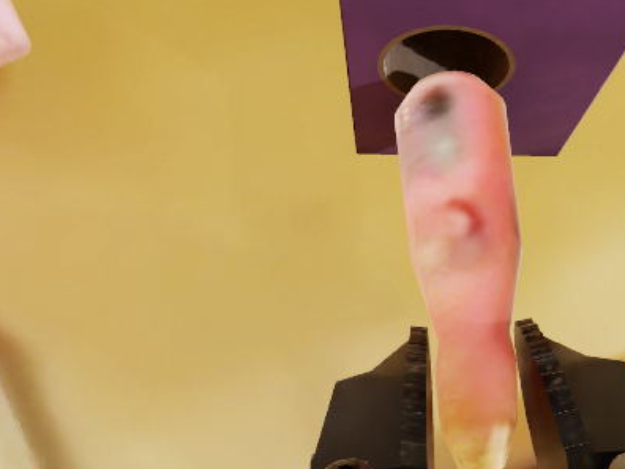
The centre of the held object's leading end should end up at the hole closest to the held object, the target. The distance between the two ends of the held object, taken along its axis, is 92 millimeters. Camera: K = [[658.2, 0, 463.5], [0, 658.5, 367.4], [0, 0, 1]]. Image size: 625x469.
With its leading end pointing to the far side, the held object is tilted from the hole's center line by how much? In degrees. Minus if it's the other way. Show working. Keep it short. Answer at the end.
If it were straight, the held object would be seen about 63° from end-on
It's seen about 62° from end-on
Its rear end leans 63 - 62 = 1° to the near side, so its leading end points to the far side
Final answer: +1

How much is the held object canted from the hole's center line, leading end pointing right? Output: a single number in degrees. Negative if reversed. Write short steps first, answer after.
Leading end at (448, 92)
50 mm back along its center line: (473, 346)
If it were straight, that would be at (457, 348)
The difference has a component of 16.4 px right
At about 5.31 px/mm, that's 16.4 / 5.31 = 3.1 mm
Its rear end leans asin(3.1 / 50) = 4° that way, so its leading end points left
Final answer: -4

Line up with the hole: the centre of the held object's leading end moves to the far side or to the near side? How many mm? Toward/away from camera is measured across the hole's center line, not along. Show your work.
Leading end at (448, 92), hole at (447, 69)
Gap along the axis ≈ 2.9 mm
Pushed straight in, it lands at (447, 78)
Its miss has a component of 9.0 px to the far side
Scale that way ≈ 2.7 px/mm
Offset = 9.0 / 2.7 = 3.3 mm
Final answer: near side, 3.3 mm

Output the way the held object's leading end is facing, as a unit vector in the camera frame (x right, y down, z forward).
[-0.10, -0.99, 0.09]

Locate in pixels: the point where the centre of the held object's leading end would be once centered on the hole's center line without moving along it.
(447, 83)
